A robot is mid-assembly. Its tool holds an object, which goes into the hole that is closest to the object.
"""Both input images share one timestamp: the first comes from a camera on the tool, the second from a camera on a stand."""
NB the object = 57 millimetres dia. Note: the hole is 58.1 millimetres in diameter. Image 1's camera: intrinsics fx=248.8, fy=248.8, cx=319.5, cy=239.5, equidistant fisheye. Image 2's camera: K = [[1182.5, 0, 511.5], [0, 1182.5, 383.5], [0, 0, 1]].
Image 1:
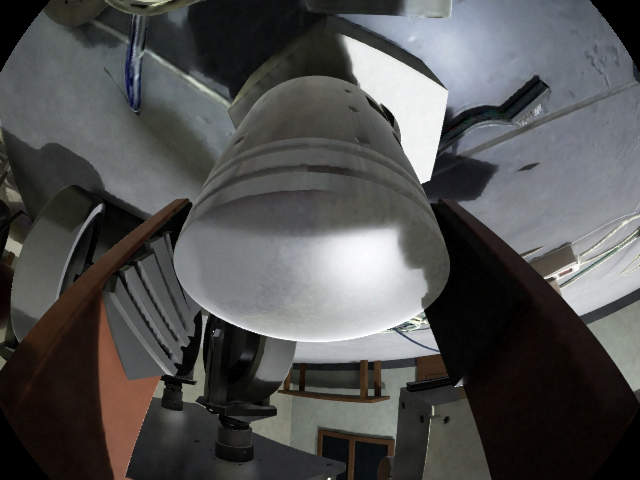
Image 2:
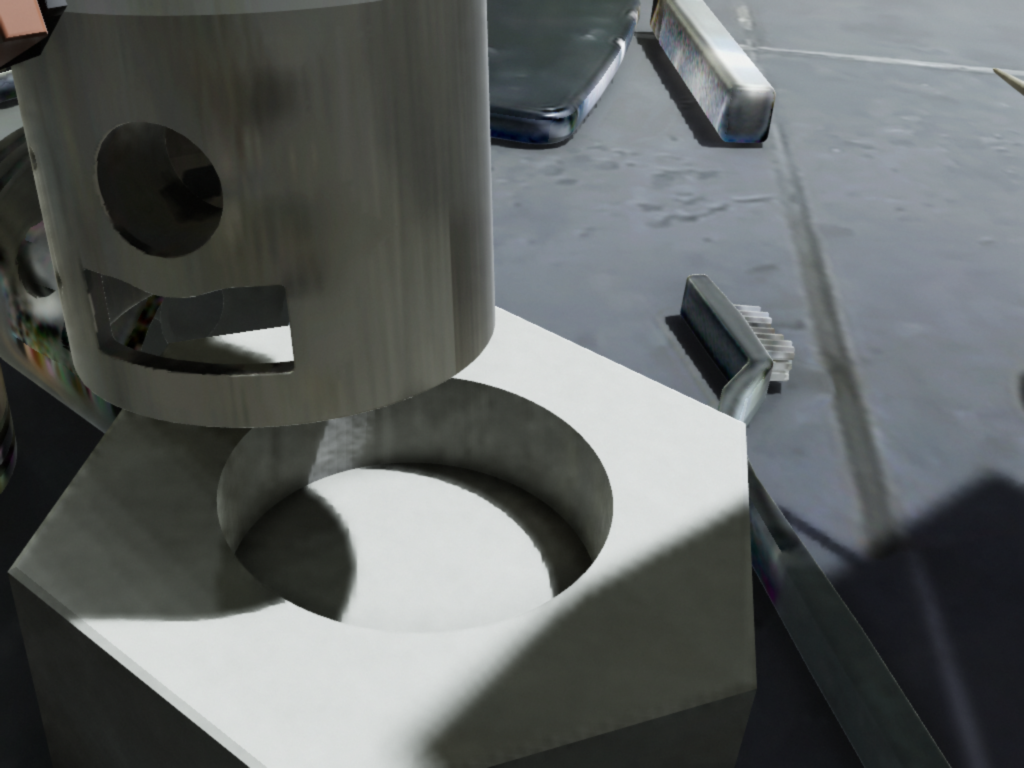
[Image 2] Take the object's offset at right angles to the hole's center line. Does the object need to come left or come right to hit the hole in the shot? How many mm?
Right, 18.2 mm
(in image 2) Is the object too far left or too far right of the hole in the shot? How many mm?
Left, 18.2 mm
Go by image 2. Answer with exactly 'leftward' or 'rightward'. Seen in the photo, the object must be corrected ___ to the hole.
rightward
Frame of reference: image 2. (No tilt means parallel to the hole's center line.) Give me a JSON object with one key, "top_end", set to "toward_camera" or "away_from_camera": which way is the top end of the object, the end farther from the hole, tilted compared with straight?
{"top_end": "away_from_camera"}
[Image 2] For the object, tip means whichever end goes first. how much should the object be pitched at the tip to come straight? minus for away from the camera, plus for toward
-8.1°
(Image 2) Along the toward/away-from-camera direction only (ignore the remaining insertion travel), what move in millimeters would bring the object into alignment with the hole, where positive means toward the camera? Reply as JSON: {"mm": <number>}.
{"mm": 5.7}
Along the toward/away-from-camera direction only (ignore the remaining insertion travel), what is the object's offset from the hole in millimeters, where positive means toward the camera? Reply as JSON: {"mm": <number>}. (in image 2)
{"mm": -5.7}
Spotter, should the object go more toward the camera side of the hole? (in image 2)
Yes
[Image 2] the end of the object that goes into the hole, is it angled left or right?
right
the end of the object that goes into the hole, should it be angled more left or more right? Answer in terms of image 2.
left
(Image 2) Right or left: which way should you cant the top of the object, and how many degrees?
Right, 4.4 degrees
